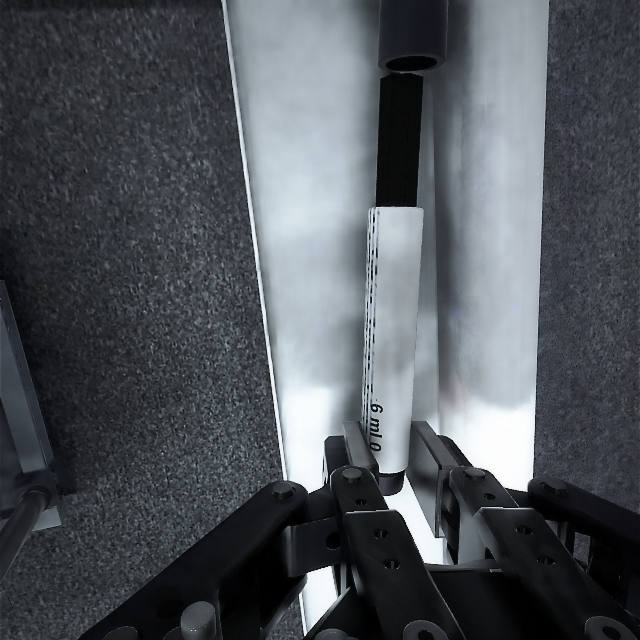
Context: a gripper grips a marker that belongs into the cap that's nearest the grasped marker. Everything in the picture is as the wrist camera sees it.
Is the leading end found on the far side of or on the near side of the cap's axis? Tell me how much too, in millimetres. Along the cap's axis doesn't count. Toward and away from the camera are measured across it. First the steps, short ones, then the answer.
Leading end at (401, 80), cap at (411, 62)
Gap along the axis ≈ 4.1 mm
Pushed straight in, it lands at (402, 65)
Its miss has a component of 2.5 px to the far side
Scale that way ≈ 0.98 px/mm
Offset = 2.5 / 0.98 = 2.6 mm
Answer: far side, 2.6 mm
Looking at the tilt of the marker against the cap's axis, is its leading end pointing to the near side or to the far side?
far side
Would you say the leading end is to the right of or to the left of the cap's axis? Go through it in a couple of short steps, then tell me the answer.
Leading end at (401, 80), cap at (411, 62)
Gap along the axis ≈ 4.1 mm
Pushed straight in, it lands at (402, 65)
Its miss has a component of 8.9 px left
Scale that way ≈ 3.37 px/mm
Offset = 8.9 / 3.37 = 2.6 mm
Answer: left
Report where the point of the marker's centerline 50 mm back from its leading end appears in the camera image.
(394, 244)
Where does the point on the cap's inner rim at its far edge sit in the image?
(410, 69)
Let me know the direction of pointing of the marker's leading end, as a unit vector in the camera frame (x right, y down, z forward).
[0.02, -0.98, -0.18]
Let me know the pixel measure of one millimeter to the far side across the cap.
1.0
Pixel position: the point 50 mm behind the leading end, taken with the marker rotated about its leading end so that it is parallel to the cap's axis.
(396, 244)
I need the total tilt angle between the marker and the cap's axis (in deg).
4 degrees
